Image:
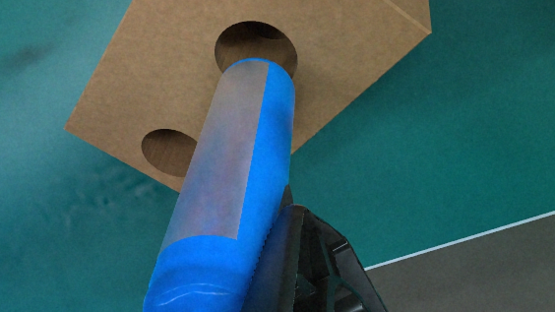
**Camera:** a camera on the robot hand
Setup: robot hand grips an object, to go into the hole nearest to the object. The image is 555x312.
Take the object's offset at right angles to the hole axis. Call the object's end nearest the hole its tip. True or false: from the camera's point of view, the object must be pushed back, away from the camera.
False
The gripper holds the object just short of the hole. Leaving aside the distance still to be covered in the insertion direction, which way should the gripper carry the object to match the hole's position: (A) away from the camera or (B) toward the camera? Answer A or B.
B
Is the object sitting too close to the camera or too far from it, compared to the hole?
Too far
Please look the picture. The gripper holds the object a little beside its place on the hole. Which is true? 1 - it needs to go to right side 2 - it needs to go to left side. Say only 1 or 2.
2
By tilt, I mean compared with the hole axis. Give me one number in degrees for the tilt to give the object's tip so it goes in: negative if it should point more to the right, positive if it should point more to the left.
-2°
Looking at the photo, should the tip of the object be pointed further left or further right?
It should be pointed further right.
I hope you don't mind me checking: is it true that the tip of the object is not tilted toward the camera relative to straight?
Yes
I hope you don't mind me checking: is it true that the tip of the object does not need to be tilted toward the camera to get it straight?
No
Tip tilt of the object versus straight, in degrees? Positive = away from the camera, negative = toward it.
+11°
